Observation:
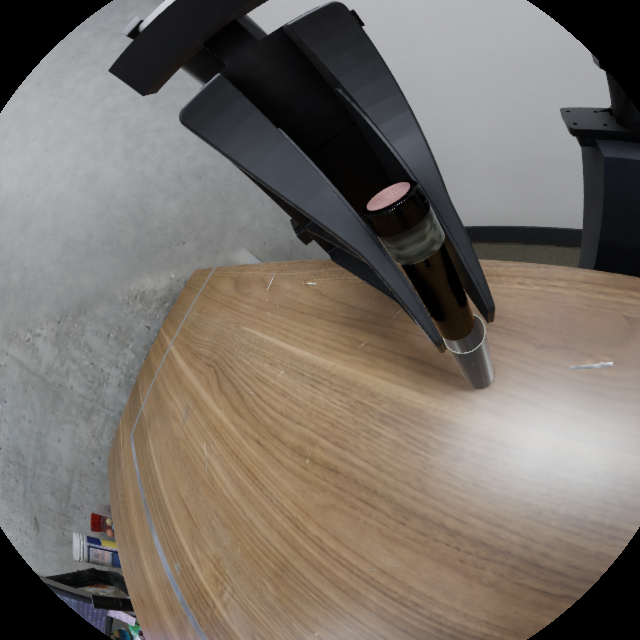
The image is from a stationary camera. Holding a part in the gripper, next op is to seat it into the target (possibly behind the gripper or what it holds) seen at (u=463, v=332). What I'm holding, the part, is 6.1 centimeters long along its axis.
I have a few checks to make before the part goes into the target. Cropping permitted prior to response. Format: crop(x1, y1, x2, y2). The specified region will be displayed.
crop(380, 190, 560, 370)
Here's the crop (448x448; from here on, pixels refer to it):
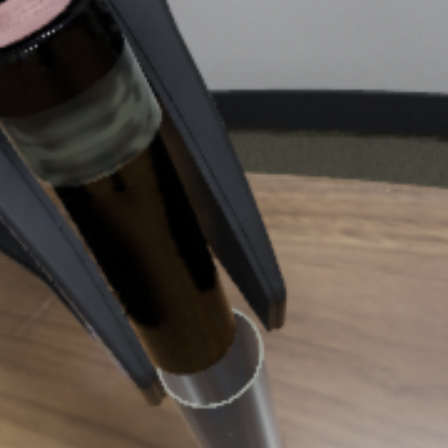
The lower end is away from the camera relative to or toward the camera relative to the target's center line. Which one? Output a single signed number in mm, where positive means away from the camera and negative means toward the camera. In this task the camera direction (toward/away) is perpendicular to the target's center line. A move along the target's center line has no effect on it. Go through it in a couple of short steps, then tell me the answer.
Lower end at (191, 336), target at (208, 354)
Gap along the axis ≈ 3.8 mm
Pushed straight in, it lands at (195, 347)
Its miss has a component of 12.2 px away from the camera
Scale that way ≈ 5.17 px/mm
Offset = 12.2 / 5.17 = 2.4 mm
So: 2.4
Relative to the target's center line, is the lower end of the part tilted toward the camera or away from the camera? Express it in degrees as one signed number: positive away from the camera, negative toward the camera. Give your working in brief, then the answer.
If it were straight, the part would be seen about 31° from end-on
It's seen about 41° from end-on
Its rear end leans 41 - 31 = 10° away from the camera, so its lower end points toward the camera
So: -10
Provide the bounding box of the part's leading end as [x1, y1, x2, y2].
[147, 299, 236, 377]
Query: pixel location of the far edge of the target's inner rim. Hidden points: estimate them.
(190, 313)
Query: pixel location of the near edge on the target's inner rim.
(227, 399)
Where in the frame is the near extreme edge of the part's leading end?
(206, 371)
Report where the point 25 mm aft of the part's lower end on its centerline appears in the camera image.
(141, 229)
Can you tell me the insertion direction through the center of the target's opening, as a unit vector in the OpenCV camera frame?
[0.61, 0.48, 0.63]
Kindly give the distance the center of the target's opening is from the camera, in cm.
11.4 cm
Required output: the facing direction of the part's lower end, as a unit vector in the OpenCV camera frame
[0.61, 0.61, 0.51]
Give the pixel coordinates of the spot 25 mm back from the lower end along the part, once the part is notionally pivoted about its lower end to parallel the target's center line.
(150, 250)
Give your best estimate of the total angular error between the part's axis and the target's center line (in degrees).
10°
